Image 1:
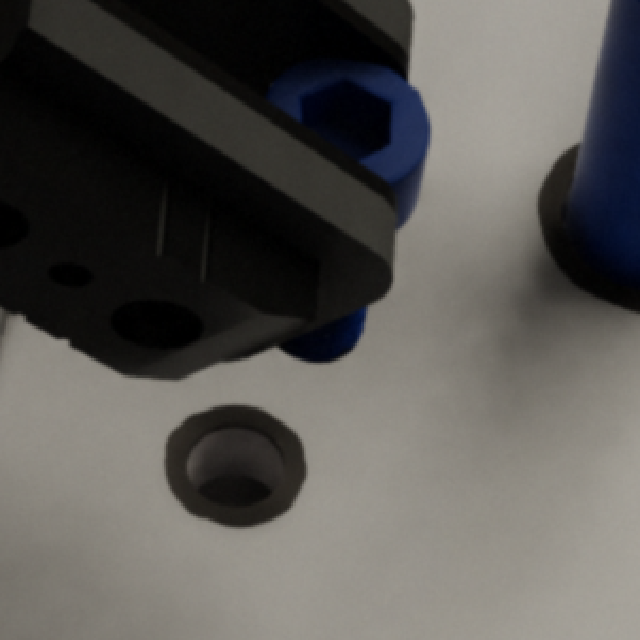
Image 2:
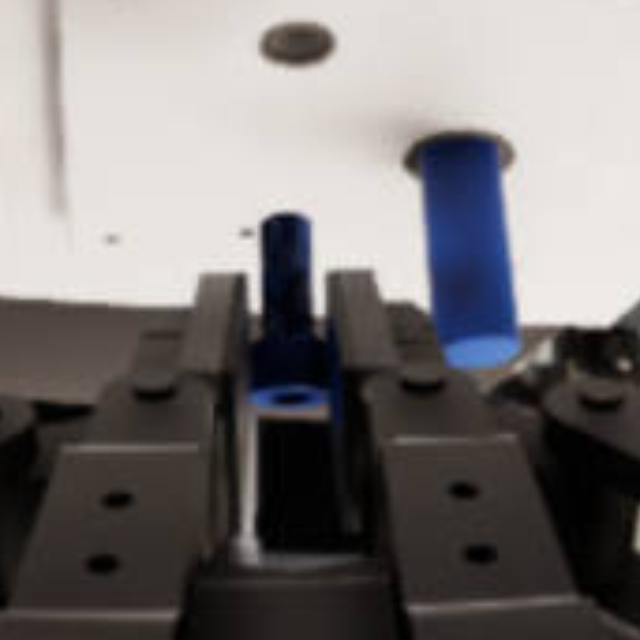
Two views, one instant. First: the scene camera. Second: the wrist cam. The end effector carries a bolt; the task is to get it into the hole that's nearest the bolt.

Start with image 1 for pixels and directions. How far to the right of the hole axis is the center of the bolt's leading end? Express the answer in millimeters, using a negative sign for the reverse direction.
6.0

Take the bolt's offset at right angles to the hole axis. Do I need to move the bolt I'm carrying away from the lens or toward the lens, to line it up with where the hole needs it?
I need to move it away from the lens.

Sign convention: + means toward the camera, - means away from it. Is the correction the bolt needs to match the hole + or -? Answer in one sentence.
The correction is -.

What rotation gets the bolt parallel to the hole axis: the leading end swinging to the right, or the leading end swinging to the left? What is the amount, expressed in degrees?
3 degrees right

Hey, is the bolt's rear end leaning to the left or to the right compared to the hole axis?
Right
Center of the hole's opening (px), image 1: (235, 464)
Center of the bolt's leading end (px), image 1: (313, 324)
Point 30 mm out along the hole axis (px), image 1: (241, 289)
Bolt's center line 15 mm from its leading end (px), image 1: (329, 222)
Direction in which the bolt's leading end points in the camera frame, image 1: [-0.22, 0.48, 0.85]
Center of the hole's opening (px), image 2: (297, 45)
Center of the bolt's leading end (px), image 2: (285, 222)
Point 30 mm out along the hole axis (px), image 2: (301, 206)
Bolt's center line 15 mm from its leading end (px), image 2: (287, 312)
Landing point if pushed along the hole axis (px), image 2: (283, 67)
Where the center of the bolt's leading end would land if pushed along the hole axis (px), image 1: (301, 493)

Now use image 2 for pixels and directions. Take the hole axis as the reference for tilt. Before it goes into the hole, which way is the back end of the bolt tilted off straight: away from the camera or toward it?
The back end is tilted 3° away from the camera.
